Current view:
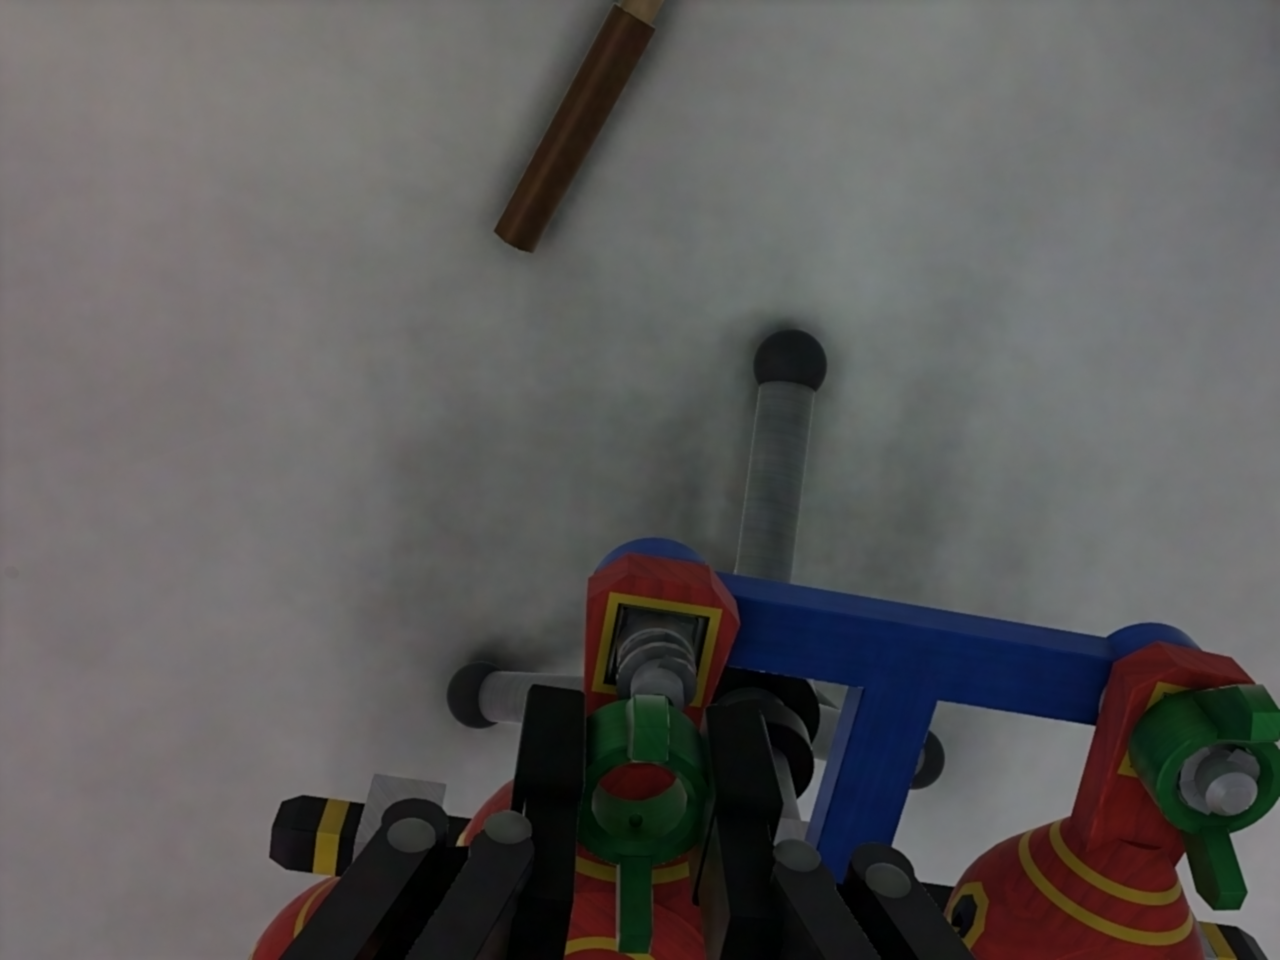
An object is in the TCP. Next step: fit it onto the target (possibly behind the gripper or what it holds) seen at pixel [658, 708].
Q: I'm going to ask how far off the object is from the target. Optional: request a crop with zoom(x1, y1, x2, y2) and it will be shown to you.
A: zoom(480, 640, 790, 950)
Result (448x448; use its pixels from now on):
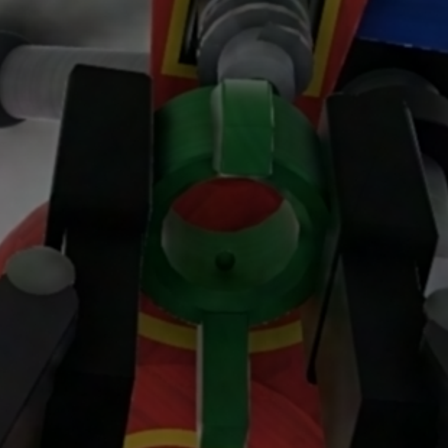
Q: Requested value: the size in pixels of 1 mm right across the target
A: 11.1
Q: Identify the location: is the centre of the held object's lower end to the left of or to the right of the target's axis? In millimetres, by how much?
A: Left, 3.2 mm
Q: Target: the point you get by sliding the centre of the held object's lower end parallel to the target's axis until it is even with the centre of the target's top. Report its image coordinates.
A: (224, 146)
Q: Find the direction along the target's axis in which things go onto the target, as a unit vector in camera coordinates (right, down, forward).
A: [-0.03, -0.39, 0.92]
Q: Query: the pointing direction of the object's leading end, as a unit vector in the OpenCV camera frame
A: [-0.04, -0.36, 0.93]
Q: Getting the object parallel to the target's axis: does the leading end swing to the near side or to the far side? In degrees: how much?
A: Near side, 2.2 degrees
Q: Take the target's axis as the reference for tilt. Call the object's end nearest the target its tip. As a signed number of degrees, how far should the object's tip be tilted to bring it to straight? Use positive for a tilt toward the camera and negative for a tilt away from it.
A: +2.2°
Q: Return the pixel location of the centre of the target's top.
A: (257, 99)
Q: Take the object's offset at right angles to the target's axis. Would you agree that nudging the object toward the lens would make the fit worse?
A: No
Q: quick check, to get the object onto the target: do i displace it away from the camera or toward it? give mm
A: toward the camera, 4.9 mm
